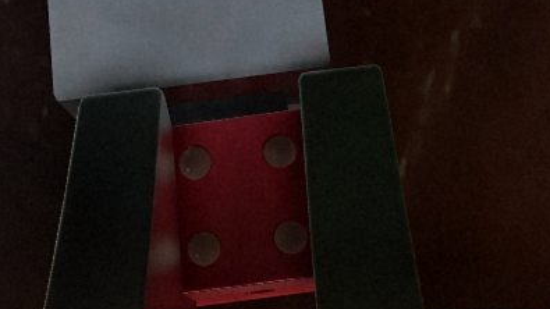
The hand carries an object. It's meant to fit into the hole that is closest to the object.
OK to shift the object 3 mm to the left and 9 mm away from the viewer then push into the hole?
Yes. It's already straight, so go ahead.
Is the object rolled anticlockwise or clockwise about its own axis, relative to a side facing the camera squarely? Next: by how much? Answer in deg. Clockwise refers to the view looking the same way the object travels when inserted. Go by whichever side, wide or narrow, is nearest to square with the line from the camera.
Anticlockwise, 4°
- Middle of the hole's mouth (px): (211, 119)
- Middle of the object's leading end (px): (240, 133)
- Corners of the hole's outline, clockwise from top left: (120, 111), (283, 90), (292, 126), (147, 145)
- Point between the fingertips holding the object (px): (244, 162)
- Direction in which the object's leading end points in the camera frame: [-0.12, -0.95, 0.30]
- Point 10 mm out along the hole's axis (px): (221, 216)
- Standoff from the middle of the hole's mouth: 4 mm
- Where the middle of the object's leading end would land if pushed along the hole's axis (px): (236, 93)
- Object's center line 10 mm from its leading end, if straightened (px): (252, 239)
